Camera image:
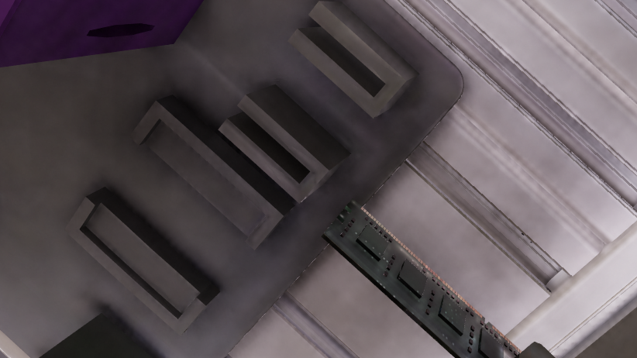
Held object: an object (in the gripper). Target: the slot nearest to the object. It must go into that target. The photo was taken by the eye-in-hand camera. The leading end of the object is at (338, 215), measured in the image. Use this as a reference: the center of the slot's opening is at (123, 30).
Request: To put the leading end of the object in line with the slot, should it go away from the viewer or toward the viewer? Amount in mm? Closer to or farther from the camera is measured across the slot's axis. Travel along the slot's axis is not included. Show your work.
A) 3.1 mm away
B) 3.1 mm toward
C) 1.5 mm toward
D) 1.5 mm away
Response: Leading end at (338, 215), slot at (123, 30)
Gap along the axis ≈ 81.3 mm
Pushed straight in, it lands at (122, 24)
Its miss has a component of 4.8 px toward the viewer
Scale that way ≈ 1.57 px/mm
Offset = 4.8 / 1.57 = 3.1 mm
Answer: A
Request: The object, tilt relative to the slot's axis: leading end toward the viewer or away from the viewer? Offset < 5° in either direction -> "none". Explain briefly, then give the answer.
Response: Leading end at (338, 215)
50 mm back along its center line: (472, 335)
If it were straight, that would be at (472, 335)
The difference has a component of 0.1 px away from the viewer
At about 1.1 px/mm, that's 0.1 / 1.1 = 0.1 mm
Its back end leans asin(0.1 / 50) = 0° that way
Answer: none
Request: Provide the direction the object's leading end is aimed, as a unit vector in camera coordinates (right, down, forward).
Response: [-0.75, -0.66, 0.02]
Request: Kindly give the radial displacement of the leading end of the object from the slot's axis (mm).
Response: 3.3
